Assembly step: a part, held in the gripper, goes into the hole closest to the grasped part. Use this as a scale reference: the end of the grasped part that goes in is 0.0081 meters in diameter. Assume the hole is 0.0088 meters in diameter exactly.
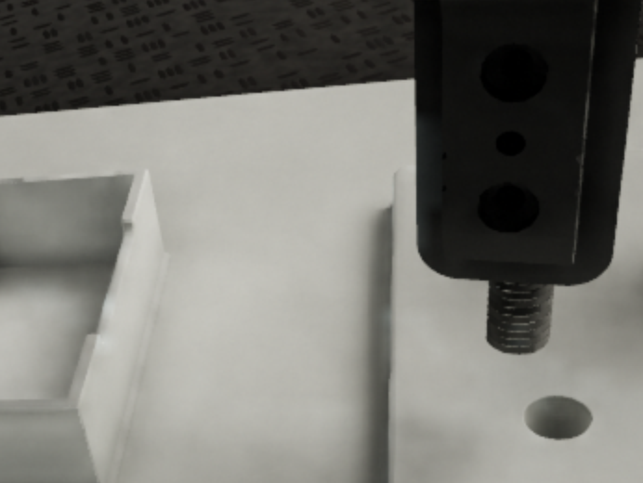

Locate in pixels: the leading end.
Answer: (517,338)

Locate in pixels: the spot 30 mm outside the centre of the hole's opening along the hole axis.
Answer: (569,244)

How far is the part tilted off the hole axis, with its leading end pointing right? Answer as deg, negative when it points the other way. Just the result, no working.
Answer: -1

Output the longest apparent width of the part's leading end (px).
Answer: 63 px

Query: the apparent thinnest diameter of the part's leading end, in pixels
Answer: 37 px

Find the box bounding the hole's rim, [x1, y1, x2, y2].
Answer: [524, 396, 591, 438]

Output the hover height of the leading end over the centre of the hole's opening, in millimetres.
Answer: 14.2 mm

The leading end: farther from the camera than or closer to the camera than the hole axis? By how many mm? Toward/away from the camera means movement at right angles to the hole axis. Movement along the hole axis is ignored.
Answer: 0.0 mm

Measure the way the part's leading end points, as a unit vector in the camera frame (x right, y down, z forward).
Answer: [0.18, 0.76, 0.63]

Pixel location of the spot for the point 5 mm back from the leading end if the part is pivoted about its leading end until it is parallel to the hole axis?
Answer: (518,310)

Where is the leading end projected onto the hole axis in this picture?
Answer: (562,340)

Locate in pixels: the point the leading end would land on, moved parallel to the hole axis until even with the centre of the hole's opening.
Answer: (514,414)

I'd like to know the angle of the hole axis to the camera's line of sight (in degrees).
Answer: 47 degrees
